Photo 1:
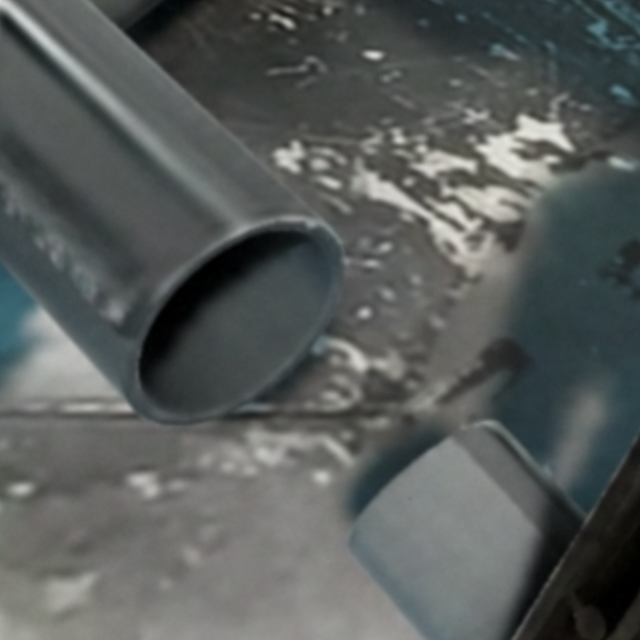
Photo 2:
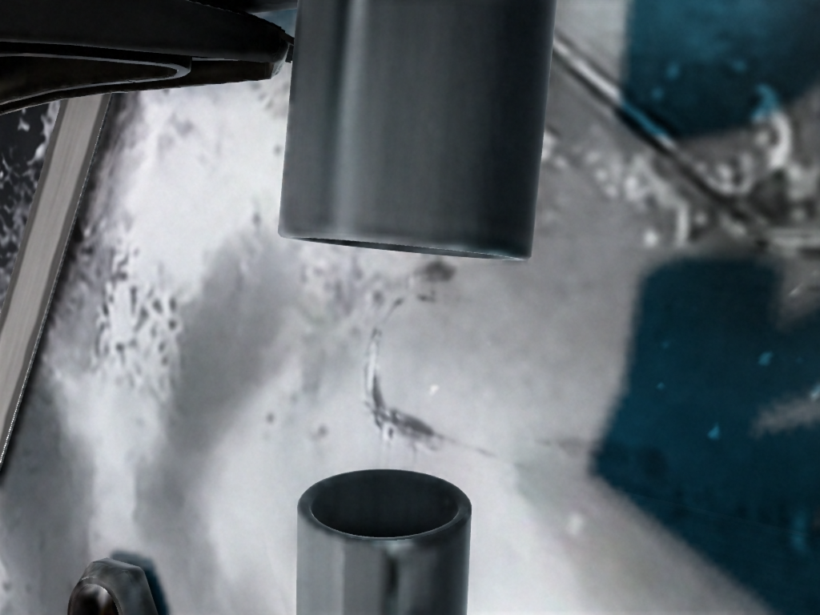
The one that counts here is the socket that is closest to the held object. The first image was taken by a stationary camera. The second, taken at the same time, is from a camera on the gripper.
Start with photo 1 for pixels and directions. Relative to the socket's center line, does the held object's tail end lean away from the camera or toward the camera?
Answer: away
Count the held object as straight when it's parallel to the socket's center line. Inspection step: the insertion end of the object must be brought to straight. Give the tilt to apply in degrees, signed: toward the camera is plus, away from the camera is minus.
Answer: -6°
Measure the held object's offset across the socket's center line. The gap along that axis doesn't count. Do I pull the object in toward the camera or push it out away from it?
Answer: Push it out away from the camera, 0.6 mm.
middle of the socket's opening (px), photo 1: [241, 326]
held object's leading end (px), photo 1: [422, 484]
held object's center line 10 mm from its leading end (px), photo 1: [490, 560]
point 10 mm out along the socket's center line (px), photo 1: [300, 386]
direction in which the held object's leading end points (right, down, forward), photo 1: [-0.67, -0.69, 0.28]
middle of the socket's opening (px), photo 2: [404, 248]
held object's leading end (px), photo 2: [385, 498]
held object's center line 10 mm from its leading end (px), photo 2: [382, 583]
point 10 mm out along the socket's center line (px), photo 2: [395, 338]
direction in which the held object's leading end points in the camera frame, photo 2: [0.03, -0.99, -0.15]
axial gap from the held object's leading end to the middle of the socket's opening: 27.4 mm
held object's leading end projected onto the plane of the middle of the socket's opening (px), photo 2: [409, 248]
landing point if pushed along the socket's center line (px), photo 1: [252, 311]
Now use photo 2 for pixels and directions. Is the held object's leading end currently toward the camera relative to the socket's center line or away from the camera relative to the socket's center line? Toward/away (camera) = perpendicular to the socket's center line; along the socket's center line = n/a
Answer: toward
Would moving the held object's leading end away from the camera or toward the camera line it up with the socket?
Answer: away
